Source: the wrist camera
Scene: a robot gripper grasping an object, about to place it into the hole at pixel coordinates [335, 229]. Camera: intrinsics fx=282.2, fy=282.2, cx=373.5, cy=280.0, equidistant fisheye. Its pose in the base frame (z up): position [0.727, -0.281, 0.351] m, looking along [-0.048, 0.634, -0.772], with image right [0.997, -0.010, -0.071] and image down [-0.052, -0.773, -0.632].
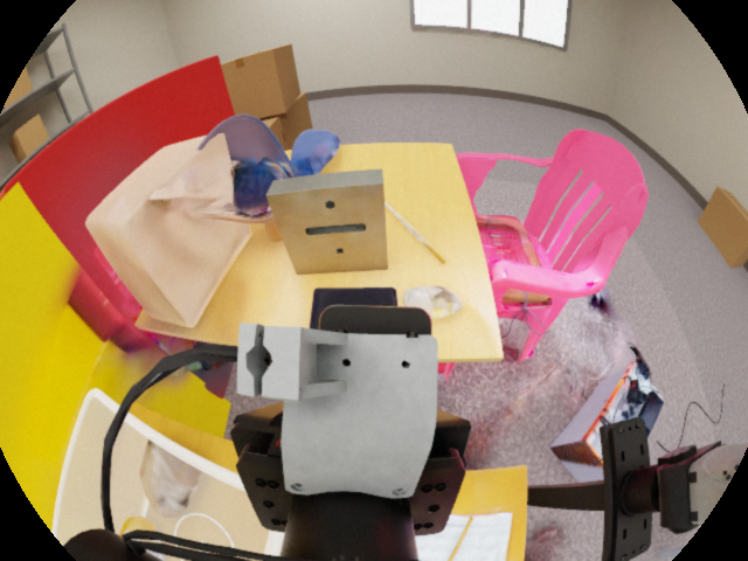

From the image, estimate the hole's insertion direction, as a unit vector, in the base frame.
[0.00, 1.00, 0.00]
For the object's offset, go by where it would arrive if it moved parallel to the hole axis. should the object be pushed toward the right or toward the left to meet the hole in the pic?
toward the left
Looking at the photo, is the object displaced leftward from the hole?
No
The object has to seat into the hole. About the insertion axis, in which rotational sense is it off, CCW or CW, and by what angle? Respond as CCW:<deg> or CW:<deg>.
CW:5.5
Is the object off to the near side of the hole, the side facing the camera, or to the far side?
near
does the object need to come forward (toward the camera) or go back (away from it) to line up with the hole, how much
back, 30.1 mm
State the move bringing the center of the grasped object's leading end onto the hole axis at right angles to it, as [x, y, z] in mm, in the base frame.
[-32.3, 0.0, -23.8]
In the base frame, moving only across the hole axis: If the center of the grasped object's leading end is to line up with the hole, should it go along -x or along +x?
-x
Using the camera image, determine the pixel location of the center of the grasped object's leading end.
[354, 289]
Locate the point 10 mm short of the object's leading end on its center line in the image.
[354, 298]
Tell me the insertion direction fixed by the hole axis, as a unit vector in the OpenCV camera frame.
[-0.01, -0.77, 0.63]
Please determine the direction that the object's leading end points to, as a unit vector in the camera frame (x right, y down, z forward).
[-0.03, -0.77, 0.63]
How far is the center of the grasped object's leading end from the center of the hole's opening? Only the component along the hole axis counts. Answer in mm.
115.7 mm
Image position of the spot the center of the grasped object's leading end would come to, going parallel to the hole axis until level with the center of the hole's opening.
[358, 212]
